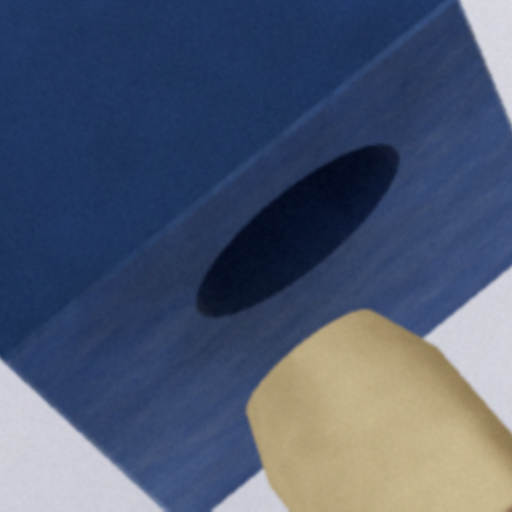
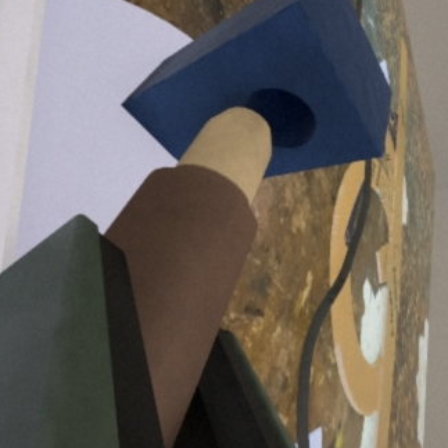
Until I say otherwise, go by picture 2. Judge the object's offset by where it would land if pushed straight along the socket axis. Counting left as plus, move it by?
-9 mm

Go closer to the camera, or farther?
Farther.
